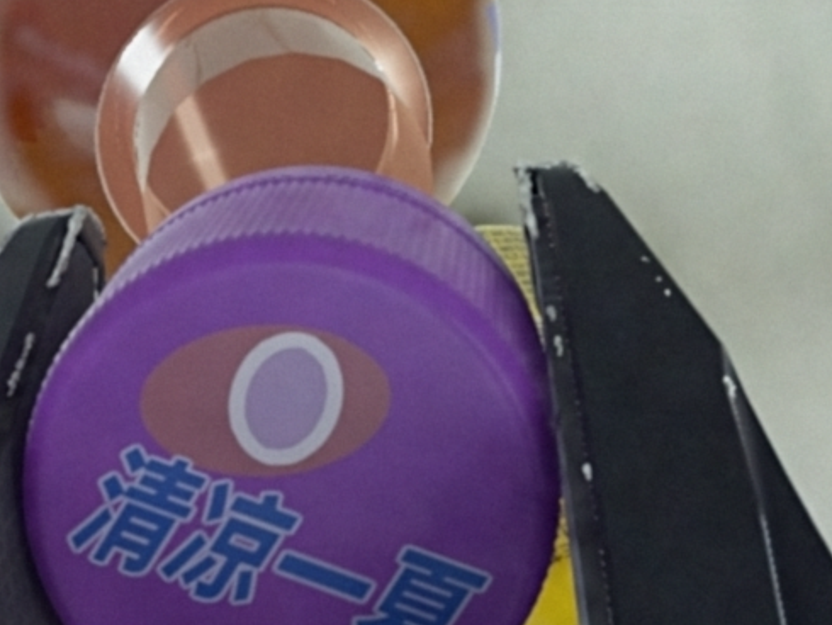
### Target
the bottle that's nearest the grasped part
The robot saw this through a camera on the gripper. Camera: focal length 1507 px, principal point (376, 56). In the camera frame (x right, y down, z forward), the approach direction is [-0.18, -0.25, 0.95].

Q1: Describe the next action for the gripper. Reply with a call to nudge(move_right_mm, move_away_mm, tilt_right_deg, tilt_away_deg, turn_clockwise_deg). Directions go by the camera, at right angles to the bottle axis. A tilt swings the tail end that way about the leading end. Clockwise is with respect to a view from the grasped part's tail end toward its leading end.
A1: nudge(2.8, -1.9, 11, 11, 0)
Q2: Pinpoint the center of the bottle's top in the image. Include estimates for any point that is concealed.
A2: (290, 193)
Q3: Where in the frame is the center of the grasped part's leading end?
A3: (318, 389)
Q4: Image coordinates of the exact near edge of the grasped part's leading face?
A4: (250, 173)
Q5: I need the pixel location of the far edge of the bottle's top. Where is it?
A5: (334, 320)
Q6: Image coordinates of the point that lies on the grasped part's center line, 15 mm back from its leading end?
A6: (293, 482)
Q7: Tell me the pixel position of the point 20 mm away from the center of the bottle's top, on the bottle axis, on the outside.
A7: (327, 288)
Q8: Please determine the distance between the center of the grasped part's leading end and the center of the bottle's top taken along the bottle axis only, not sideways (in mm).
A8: 29.6 mm
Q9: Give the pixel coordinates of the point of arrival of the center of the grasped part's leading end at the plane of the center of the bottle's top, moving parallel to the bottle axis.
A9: (265, 225)
